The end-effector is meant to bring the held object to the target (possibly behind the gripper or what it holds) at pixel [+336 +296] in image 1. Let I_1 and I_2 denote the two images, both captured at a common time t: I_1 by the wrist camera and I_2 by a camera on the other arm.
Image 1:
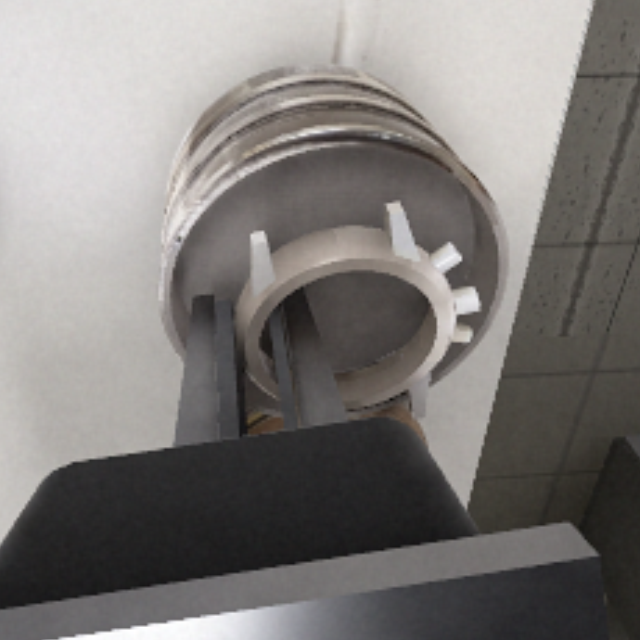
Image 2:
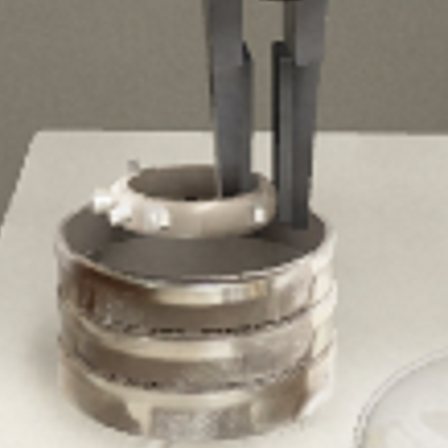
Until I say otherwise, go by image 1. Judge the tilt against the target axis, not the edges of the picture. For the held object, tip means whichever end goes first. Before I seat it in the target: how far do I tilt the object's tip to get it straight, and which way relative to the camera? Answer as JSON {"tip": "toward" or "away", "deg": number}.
{"tip": "away", "deg": 3.8}
